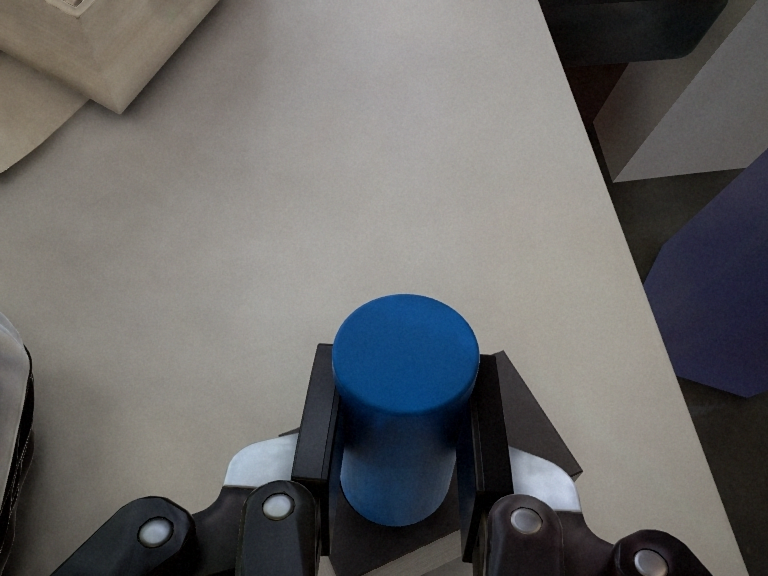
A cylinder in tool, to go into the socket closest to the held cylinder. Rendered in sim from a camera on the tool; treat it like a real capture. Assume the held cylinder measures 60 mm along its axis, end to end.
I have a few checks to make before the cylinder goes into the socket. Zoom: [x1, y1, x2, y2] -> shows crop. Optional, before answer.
[180, 196, 560, 576]
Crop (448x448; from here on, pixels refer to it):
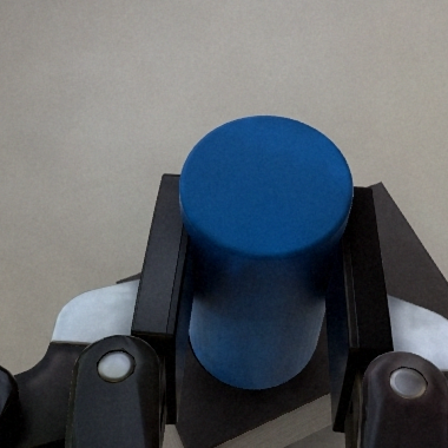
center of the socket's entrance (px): (251, 326)
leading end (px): (253, 327)
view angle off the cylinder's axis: 23.2 degrees
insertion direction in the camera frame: [-0.10, 0.61, 0.79]
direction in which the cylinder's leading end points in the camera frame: [-0.02, 0.62, 0.78]
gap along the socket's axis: 9 mm
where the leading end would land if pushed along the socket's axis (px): (249, 342)

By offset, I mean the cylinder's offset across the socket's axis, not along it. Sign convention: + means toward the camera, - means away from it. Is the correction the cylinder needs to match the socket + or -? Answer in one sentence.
The correction is -.

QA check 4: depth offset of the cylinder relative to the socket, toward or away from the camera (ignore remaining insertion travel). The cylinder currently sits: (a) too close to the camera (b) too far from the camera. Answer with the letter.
a

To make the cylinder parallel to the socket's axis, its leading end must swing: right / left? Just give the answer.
left

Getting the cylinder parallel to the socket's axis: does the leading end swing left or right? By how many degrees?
4.3 degrees left
